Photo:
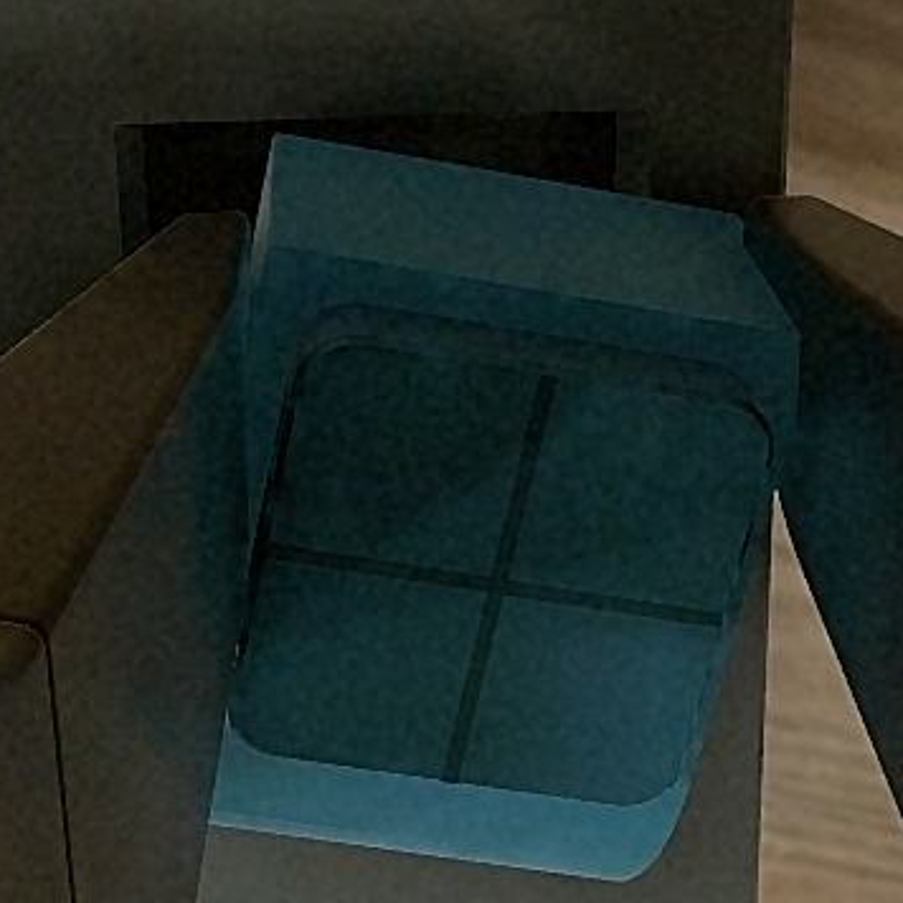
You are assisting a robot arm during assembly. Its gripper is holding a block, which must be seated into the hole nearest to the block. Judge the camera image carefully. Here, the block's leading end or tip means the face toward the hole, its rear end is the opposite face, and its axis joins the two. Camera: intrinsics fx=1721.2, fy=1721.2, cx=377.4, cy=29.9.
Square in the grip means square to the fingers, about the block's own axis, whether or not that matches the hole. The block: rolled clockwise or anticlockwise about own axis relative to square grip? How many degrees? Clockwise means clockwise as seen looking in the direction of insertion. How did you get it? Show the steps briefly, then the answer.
Across its leading end, its midline runs from (211, 453) to (654, 524)
Square in the fingers, that would run from (208, 498) to (661, 481)
So it's rolled about 12° clockwise
Answer: Clockwise, 12°
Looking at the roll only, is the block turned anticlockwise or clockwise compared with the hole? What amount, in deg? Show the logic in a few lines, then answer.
Across its leading end, its midline runs from (211, 453) to (654, 524)
Matched to the hole, that would run from (208, 498) to (661, 480)
So it's rolled about 13° clockwise
Answer: Clockwise, 13°
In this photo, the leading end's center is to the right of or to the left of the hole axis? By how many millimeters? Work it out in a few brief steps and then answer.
Leading end at (435, 489), hole at (390, 468)
Gap along the axis ≈ 1.0 mm
Pushed straight in, it lands at (434, 482)
Its miss has a component of 43.2 px to the right
Scale that way ≈ 14.28 px/mm
Offset = 43.2 / 14.28 = 3.0 mm
Answer: Right, 3.0 mm
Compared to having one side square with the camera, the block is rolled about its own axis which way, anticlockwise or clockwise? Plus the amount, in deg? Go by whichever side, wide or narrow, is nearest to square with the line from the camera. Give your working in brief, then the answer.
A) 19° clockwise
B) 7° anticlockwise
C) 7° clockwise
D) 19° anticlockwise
Across its leading end, its midline runs from (211, 453) to (654, 524)
Square to the camera, that would run from (210, 521) to (660, 458)
So it's rolled about 19° clockwise
Answer: A
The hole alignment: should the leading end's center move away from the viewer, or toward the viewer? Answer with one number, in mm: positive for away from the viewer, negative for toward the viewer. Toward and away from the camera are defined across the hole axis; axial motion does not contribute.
-1.4
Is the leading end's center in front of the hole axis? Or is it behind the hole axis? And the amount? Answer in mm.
Behind, 1.4 mm
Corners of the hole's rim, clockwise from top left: (114, 124), (649, 109), (637, 775), (156, 791)
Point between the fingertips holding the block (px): (462, 285)
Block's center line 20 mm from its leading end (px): (460, 667)
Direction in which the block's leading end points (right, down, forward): [-0.04, -0.26, 0.96]
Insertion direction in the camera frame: [-0.02, -0.25, 0.97]
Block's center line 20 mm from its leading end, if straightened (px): (453, 664)
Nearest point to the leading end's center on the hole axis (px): (390, 475)
